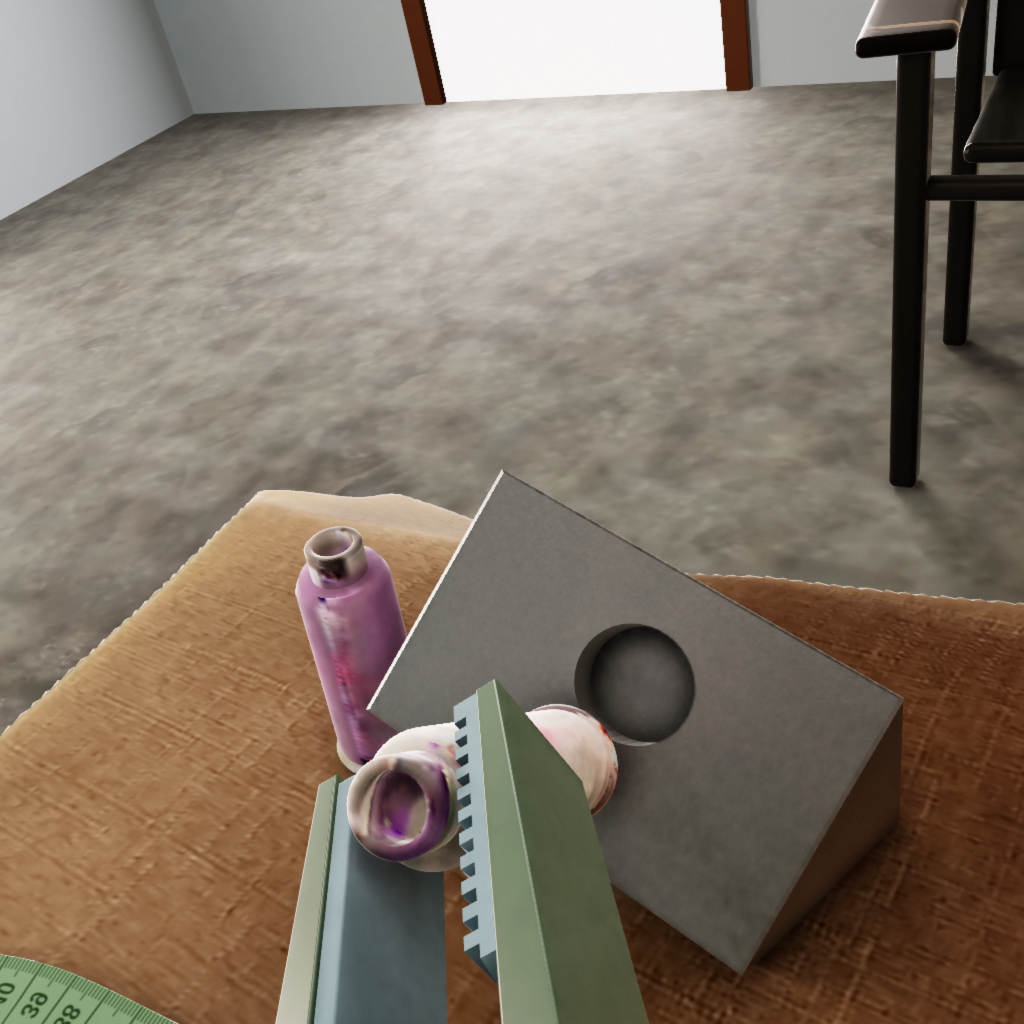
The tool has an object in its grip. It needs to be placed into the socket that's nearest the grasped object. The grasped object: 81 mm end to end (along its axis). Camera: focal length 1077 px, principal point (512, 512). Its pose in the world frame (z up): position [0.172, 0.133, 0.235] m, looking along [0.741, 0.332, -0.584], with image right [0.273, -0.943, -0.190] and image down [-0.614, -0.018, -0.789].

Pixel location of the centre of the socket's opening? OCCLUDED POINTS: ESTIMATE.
(633, 684)

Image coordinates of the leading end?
(561, 763)

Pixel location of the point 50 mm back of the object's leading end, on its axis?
(472, 779)

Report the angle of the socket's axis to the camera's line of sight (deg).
13 degrees

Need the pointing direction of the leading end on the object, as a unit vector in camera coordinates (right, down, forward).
[0.33, 0.16, 0.93]

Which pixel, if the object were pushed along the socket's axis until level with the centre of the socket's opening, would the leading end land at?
(576, 759)

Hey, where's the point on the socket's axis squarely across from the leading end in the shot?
(621, 684)

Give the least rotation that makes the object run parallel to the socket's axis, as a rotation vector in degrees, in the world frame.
[0, -1, 0]

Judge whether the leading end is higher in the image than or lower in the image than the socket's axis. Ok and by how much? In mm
Lower, 15.7 mm

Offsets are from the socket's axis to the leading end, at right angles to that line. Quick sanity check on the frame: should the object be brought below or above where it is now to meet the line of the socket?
Above

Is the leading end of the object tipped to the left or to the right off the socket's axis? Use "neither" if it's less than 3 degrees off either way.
neither

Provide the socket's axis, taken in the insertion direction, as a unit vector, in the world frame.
[0.69, 0.00, -0.72]

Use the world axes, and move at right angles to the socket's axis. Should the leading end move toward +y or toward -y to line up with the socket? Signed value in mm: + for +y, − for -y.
-11.4

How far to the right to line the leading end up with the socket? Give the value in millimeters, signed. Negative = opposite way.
12.5

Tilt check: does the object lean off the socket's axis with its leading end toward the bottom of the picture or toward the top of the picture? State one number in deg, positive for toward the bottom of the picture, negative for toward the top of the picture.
1

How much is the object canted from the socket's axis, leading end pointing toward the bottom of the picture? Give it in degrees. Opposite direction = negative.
1

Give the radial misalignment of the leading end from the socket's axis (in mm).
20.1 mm
